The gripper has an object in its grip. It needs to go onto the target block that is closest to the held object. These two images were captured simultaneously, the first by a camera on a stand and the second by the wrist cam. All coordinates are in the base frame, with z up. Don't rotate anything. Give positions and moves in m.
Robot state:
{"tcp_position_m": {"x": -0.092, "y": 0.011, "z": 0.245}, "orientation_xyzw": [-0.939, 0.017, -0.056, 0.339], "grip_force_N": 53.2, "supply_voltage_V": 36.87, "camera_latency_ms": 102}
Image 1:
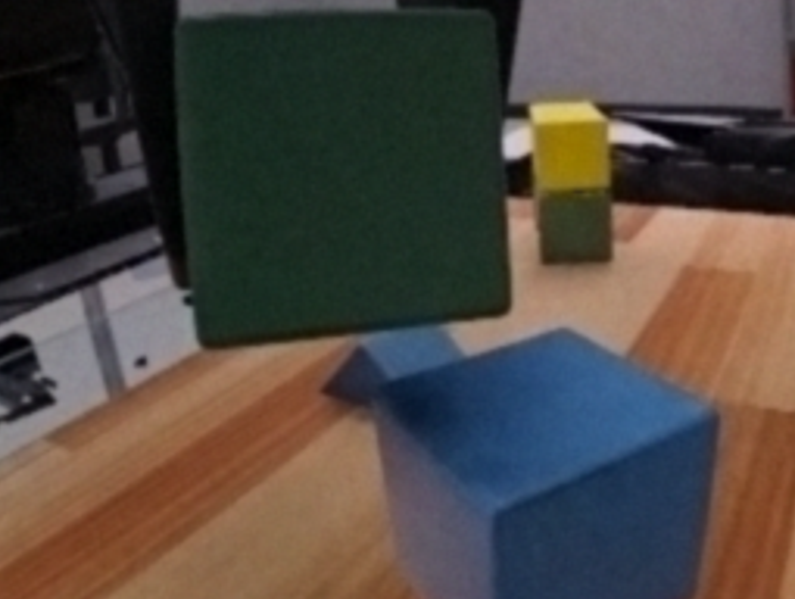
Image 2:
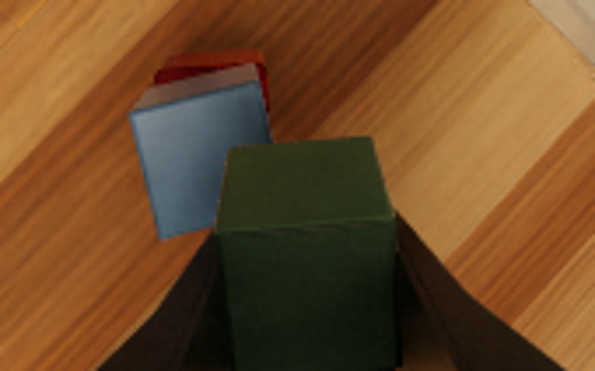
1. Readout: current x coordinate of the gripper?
-0.092

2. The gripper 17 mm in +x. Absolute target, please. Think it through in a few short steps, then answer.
Now at {"x": -0.092, "y": 0.011, "z": 0.245}
Move by {"x": 0.017, "y": 0.000, "z": 0.000}
x: -0.092 + 0.017 = -0.075
y: 0.011 + 0.000 = 0.011
z: 0.245 + 0.000 = 0.245
So: {"x": -0.075, "y": 0.011, "z": 0.245}
